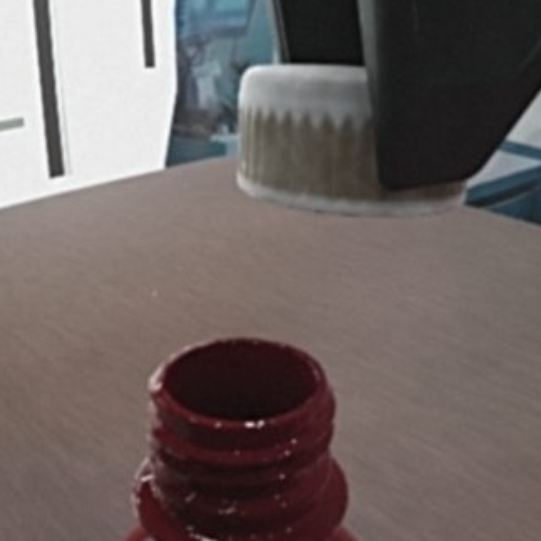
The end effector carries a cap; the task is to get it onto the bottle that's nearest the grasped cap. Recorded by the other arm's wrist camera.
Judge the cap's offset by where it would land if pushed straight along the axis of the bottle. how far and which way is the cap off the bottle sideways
14 mm right
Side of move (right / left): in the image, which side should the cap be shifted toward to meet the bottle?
Left
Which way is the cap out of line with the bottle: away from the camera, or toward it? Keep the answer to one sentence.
It is out of line away from the camera.
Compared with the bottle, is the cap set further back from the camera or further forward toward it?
Further back
